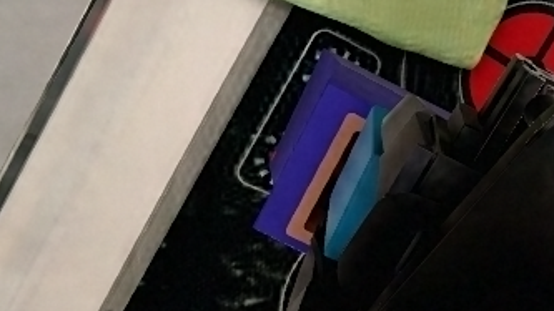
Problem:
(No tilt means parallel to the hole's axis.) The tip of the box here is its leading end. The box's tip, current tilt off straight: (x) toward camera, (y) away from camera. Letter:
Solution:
x

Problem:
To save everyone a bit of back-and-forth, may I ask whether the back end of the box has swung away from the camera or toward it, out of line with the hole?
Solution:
Away

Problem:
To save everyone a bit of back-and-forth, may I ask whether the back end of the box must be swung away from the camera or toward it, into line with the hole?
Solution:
Toward

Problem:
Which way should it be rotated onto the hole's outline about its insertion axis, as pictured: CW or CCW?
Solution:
CW

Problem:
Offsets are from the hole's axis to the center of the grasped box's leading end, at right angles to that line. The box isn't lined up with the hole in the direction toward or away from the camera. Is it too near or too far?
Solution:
Too near

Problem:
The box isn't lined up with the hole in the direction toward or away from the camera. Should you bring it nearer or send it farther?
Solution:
Farther

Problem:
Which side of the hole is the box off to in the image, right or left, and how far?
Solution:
Right, 5 mm

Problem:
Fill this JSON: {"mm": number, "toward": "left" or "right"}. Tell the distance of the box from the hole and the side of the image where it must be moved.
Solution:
{"mm": 5, "toward": "left"}

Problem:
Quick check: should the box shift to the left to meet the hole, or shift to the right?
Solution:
It should shift to the left.

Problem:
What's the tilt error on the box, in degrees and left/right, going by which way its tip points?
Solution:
5° left

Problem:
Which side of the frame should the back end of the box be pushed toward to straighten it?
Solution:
Left
